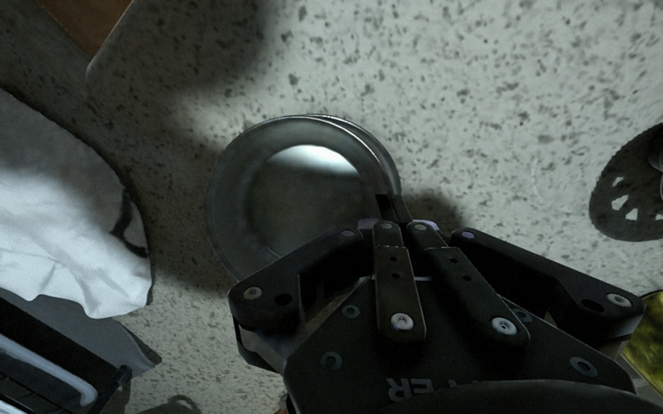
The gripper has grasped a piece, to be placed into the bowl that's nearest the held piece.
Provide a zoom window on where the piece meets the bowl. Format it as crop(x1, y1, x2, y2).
crop(120, 10, 470, 360)
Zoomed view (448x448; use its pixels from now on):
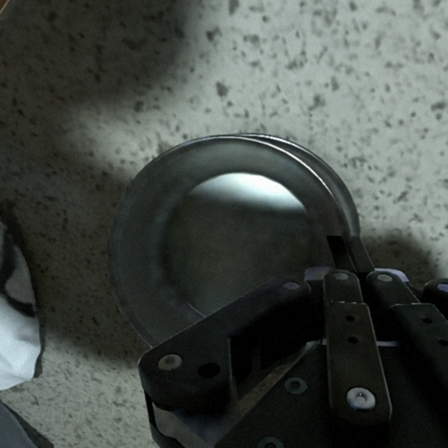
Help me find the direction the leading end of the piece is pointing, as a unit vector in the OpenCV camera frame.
[0.07, -0.14, 0.99]
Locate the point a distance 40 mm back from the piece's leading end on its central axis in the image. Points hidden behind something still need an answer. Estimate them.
(228,262)
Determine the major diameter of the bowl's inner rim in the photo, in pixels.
205 px
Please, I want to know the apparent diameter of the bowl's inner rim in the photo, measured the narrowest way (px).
179 px
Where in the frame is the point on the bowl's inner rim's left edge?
(152,212)
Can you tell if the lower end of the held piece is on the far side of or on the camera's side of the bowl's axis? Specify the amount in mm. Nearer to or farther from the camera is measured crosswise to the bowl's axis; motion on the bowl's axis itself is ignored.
camera's side, 6 mm
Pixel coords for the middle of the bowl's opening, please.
(251,243)
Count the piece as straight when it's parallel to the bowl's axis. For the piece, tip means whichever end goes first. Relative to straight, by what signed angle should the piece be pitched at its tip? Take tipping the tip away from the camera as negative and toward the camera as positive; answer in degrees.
+21°
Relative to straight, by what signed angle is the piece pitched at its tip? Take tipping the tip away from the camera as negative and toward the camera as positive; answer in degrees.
-21°
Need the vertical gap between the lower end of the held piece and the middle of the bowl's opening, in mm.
24 mm
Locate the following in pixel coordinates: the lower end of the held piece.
(241,250)
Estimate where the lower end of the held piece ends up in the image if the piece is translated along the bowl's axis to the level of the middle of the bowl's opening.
(247,232)
